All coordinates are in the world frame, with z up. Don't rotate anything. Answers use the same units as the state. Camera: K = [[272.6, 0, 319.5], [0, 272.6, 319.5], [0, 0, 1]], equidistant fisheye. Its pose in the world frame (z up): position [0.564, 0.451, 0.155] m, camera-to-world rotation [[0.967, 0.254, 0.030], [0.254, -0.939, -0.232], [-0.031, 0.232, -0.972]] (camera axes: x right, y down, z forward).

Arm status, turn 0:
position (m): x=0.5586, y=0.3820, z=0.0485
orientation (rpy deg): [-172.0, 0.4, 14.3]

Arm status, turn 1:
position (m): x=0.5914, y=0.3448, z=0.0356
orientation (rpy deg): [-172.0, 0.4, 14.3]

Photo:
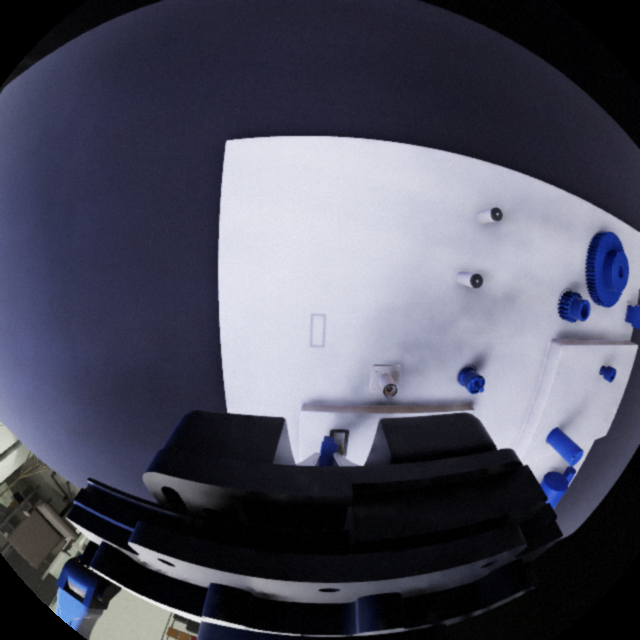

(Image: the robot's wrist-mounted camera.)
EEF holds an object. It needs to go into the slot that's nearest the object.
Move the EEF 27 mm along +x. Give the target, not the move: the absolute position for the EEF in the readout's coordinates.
x=0.6184, y=0.3448, z=0.0356

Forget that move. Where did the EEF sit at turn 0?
x=0.5586, y=0.3820, z=0.0485
